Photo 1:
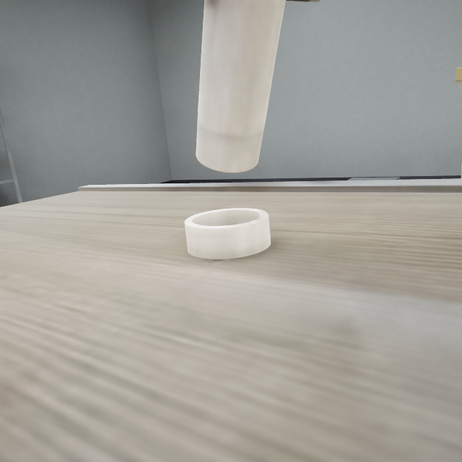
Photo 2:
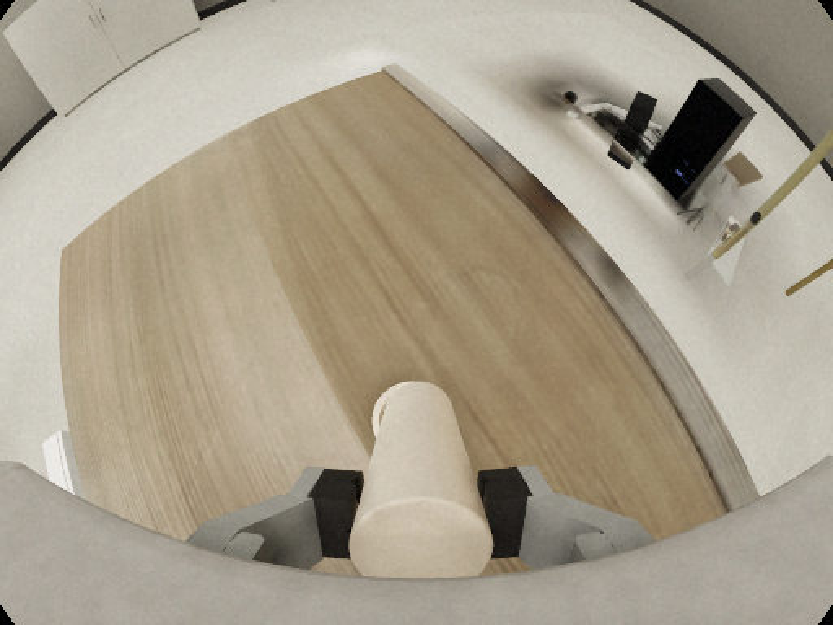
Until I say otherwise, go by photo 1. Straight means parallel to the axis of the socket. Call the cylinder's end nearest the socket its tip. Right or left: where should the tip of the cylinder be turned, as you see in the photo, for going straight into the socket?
right
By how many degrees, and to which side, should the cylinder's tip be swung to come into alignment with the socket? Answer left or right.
10 degrees, right
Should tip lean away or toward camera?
toward
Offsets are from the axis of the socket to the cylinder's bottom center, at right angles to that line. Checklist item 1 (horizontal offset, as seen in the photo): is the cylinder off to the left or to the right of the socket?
Right
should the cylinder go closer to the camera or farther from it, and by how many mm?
closer to the camera, 2 mm
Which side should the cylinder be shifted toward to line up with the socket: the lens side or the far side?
the lens side
